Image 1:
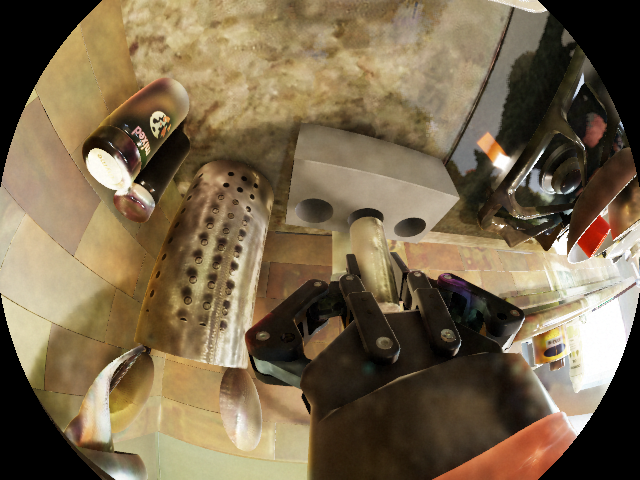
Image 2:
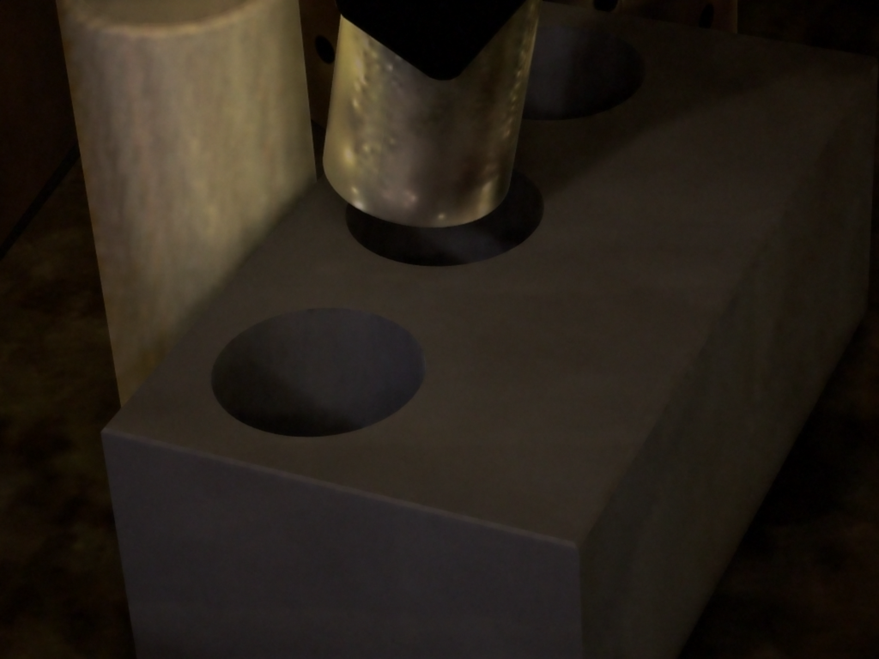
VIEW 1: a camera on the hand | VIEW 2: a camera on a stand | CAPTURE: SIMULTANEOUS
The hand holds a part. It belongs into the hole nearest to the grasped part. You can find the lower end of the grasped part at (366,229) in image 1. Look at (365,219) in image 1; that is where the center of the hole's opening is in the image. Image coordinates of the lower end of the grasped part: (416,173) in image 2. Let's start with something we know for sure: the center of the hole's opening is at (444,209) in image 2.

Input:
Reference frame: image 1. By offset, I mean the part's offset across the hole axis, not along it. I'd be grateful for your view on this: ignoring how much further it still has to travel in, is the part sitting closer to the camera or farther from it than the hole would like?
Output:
farther

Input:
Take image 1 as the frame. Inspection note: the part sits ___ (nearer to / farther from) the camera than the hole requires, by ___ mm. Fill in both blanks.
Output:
Farther from, 4.1 mm

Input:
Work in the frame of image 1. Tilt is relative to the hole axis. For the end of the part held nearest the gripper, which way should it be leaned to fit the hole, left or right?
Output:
left

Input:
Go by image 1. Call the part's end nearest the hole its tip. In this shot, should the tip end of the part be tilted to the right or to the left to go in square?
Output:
It should be tilted to the right.

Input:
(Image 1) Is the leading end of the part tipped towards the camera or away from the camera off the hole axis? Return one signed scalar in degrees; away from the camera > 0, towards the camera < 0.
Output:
+10
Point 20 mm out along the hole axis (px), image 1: (367,239)
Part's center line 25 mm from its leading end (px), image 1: (370,251)
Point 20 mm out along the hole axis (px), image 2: (437,101)
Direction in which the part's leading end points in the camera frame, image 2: [-0.13, 0.78, 0.61]
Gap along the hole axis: 0.70 cm
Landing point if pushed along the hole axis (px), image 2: (418,210)
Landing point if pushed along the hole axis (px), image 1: (366,222)

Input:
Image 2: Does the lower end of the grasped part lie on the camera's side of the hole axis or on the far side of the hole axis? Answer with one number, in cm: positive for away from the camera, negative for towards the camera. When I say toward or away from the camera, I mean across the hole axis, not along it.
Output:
+0.03
